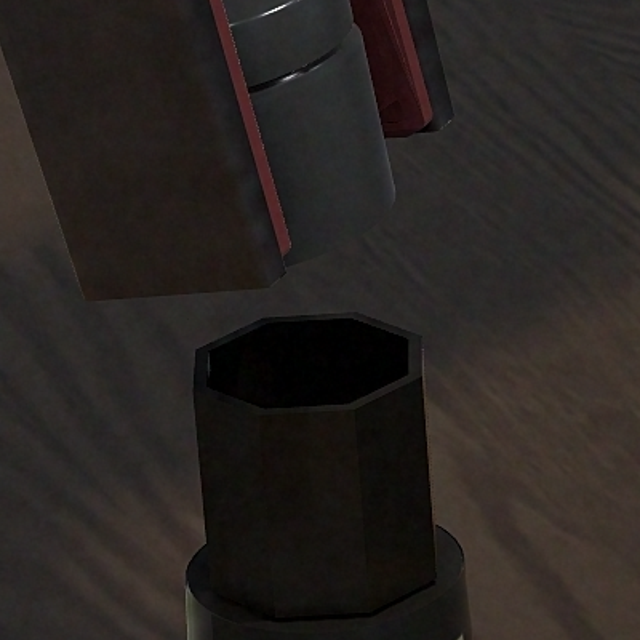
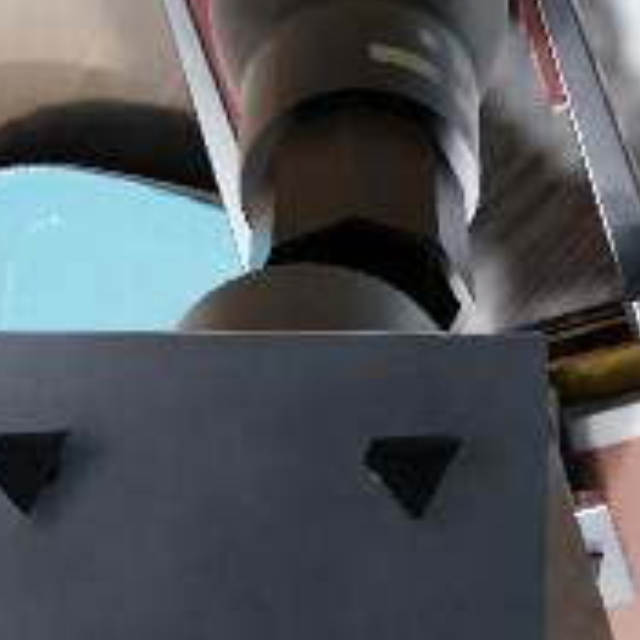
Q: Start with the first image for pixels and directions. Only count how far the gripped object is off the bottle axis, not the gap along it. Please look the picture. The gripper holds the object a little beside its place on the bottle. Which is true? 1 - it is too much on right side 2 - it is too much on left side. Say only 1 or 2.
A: 2
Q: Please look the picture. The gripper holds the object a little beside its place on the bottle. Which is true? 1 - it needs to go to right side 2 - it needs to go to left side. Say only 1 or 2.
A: 1
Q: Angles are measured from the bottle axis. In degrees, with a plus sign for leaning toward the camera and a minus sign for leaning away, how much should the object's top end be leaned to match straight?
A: +3°
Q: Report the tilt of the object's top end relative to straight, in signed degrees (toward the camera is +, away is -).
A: -3°
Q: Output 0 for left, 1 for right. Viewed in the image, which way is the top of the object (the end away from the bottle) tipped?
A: 0
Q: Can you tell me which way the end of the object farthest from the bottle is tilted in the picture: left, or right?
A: Left
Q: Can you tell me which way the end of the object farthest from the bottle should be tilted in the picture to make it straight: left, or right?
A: Right
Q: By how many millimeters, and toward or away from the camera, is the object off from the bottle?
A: 3.5 mm toward the camera.
